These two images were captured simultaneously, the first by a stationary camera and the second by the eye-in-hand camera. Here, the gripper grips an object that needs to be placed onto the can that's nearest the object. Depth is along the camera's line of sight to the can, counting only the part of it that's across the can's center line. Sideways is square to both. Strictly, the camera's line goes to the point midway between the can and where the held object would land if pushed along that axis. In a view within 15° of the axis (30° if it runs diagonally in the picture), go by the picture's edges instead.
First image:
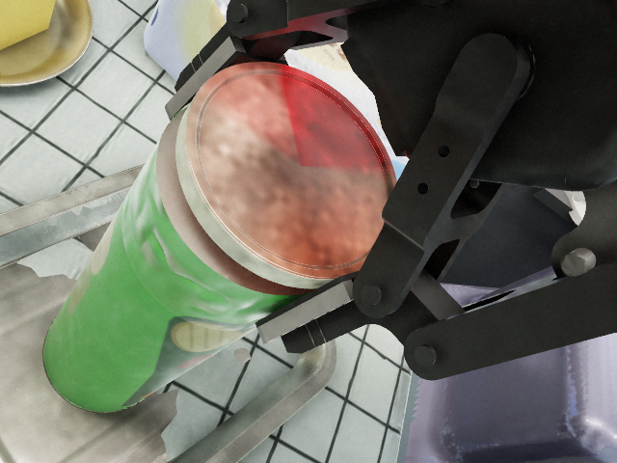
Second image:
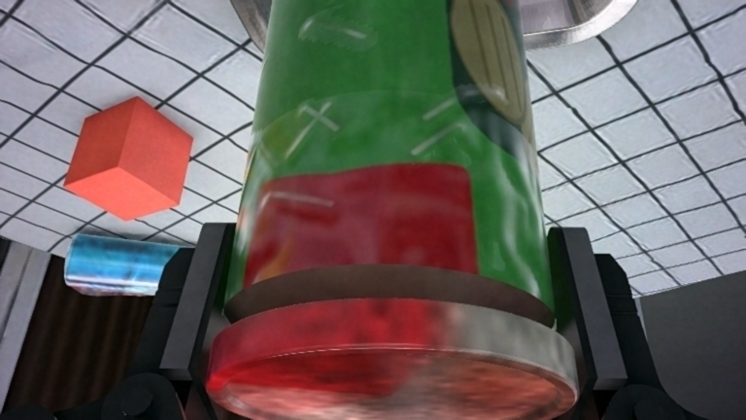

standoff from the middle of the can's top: 8.8 mm
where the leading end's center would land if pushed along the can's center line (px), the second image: [391, 320]
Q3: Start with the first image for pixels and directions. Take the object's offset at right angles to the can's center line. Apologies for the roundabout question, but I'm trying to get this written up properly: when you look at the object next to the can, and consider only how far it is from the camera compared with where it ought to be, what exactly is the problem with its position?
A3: It's too far from the camera
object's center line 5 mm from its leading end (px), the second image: [390, 389]
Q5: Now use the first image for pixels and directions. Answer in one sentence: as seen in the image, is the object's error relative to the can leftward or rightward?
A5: Its error is rightward.
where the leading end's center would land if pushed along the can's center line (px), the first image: [276, 190]
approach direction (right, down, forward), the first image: [-0.51, 0.40, 0.76]
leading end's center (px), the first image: [290, 176]
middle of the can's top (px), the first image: [266, 189]
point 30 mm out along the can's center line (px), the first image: [318, 135]
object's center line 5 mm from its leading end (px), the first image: [299, 167]
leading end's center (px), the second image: [391, 363]
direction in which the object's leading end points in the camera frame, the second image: [0.03, -0.87, 0.50]
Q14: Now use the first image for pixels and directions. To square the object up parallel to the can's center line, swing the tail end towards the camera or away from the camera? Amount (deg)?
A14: 0 degrees
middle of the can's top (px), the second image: [387, 326]
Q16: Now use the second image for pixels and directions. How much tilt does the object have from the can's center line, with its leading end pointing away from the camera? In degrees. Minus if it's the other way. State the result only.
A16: 0
